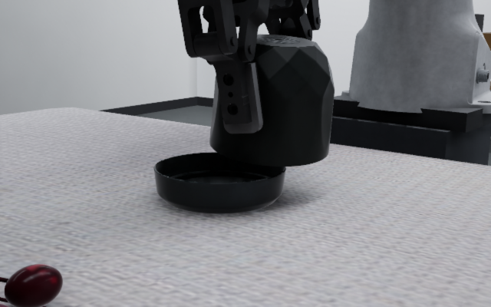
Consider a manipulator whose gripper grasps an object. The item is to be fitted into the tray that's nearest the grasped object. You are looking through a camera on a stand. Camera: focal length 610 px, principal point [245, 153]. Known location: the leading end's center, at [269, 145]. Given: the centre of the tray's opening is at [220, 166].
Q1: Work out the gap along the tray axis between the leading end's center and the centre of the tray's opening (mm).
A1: 12 mm

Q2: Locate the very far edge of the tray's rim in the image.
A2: [222, 152]

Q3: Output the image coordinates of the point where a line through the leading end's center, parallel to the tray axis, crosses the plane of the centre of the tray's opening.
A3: [268, 164]

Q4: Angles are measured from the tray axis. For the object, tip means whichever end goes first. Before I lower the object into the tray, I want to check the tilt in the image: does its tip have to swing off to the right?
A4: Yes

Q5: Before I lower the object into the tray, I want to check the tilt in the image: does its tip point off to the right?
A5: No

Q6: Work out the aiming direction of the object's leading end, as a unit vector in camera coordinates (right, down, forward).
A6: [-0.07, 0.94, 0.33]

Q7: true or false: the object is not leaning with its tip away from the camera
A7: false

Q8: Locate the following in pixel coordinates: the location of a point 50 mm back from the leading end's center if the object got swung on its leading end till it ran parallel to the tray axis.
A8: [270, 64]

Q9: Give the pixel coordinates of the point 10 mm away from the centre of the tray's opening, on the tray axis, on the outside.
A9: [220, 150]

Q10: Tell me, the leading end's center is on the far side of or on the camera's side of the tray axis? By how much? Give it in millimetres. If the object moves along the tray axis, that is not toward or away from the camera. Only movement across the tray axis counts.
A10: Unclear from this view: probably between 1 mm to the camera's side and 10 mm to the far side. I'd look again from closer, or from another side.

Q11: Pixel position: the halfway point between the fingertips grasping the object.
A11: [273, 117]
